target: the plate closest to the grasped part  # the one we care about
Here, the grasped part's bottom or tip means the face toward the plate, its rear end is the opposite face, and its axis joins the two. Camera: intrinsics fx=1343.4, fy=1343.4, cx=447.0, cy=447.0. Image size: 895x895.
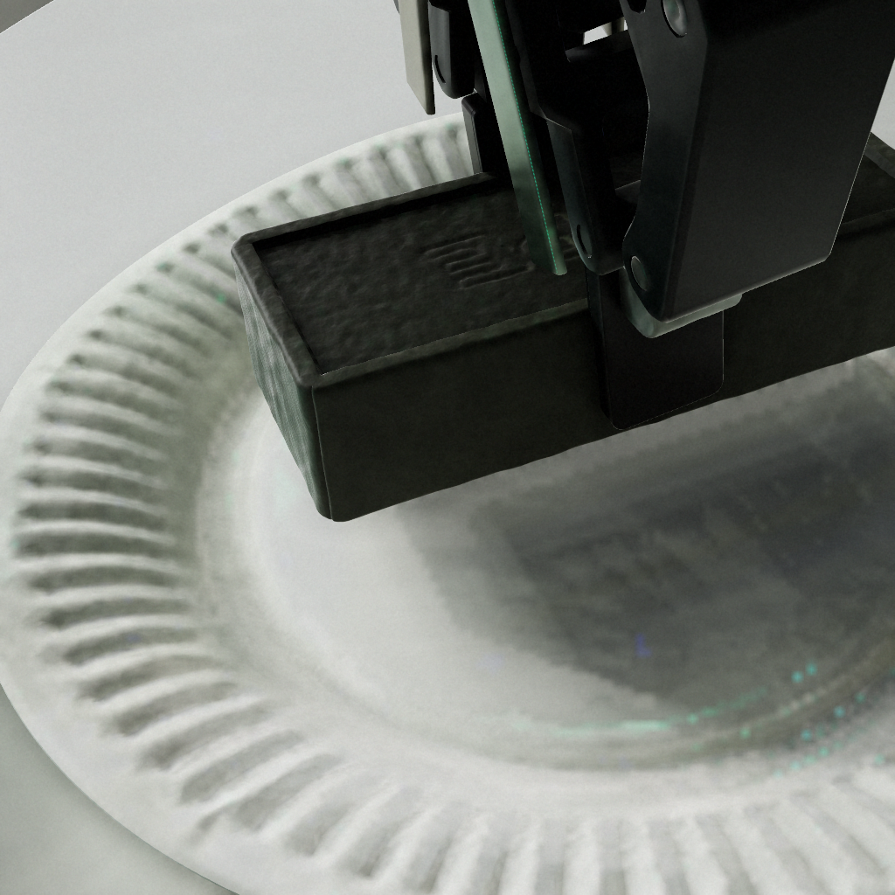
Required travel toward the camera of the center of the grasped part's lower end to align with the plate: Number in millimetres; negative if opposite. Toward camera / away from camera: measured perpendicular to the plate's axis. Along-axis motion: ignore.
10
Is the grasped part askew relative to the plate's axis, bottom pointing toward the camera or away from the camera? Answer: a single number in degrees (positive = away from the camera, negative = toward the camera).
0
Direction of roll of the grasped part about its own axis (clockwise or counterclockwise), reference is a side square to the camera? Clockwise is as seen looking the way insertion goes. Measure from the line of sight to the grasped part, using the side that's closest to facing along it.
counterclockwise
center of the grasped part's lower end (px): (588, 352)
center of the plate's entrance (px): (567, 408)
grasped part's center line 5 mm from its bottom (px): (589, 332)
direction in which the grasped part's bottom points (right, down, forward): [0.05, 0.73, 0.69]
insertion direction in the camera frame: [0.05, 0.73, 0.69]
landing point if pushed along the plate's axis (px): (587, 376)
